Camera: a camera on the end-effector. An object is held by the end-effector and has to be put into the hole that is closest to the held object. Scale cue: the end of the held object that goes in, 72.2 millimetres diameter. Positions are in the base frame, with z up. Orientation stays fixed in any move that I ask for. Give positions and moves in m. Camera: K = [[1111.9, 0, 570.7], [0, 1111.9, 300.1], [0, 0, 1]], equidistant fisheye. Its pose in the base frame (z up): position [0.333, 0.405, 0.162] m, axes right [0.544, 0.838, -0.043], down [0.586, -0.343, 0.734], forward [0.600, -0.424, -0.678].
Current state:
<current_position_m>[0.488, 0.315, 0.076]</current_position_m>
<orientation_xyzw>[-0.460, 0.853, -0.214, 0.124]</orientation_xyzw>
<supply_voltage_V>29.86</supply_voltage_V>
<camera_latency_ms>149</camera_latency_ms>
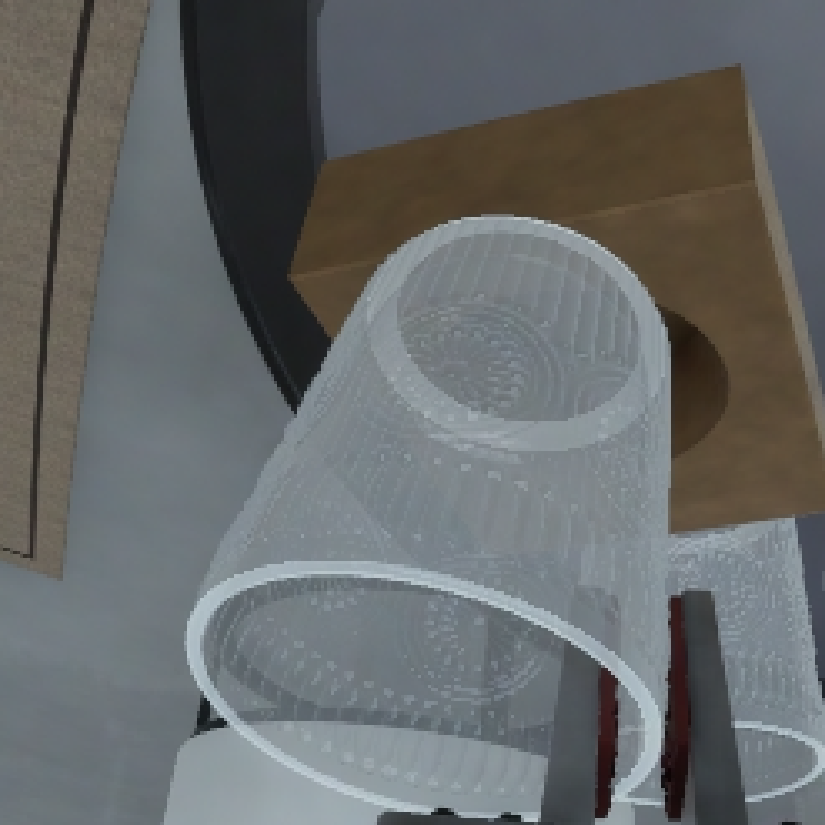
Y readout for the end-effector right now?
0.315
